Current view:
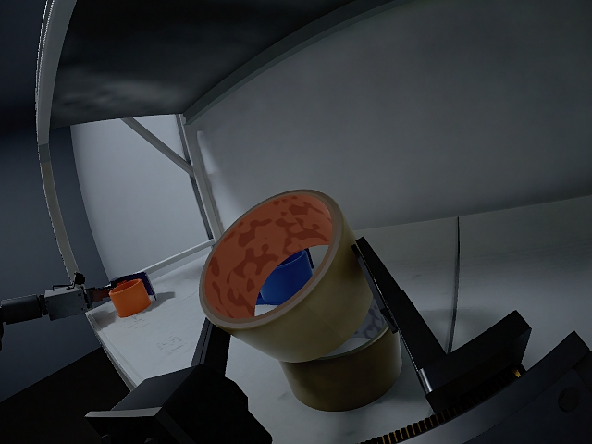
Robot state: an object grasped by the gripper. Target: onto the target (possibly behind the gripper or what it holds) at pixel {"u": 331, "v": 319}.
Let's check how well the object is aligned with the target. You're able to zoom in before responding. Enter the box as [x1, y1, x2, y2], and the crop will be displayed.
[140, 134, 450, 444]
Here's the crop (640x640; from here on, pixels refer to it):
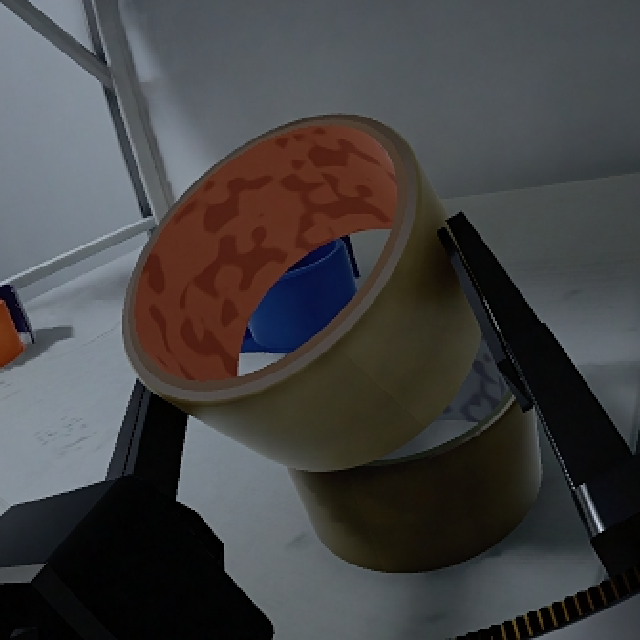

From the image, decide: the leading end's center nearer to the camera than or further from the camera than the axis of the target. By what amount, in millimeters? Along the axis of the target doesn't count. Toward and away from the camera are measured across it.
4 mm nearer

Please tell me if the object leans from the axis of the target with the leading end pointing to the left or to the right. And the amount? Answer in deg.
17° right

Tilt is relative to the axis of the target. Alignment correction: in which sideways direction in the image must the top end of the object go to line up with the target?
Right

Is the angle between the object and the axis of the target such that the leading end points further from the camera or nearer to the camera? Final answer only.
Further

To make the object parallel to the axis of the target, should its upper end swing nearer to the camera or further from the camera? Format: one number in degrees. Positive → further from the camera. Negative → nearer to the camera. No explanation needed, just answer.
28

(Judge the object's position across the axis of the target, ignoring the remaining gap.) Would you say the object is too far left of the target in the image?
Yes

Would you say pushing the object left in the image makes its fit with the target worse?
Yes

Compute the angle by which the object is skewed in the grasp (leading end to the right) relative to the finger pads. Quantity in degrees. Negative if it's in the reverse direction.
-1

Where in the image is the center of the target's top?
(395, 382)

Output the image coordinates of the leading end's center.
(342, 330)

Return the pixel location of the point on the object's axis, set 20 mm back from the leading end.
(307, 296)

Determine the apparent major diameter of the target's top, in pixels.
266

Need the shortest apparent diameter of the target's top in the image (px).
140

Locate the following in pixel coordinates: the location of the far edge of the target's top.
(376, 328)

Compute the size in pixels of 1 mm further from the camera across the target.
1.6

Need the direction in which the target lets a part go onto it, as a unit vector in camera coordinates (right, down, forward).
[0.27, 0.95, 0.15]

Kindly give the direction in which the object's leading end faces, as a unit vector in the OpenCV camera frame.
[0.49, 0.66, 0.57]

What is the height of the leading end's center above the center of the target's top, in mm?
25

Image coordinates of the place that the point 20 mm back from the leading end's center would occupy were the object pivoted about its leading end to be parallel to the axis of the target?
(323, 270)

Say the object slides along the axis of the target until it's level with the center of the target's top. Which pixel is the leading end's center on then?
(362, 398)

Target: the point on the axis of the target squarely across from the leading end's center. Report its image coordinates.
(377, 315)
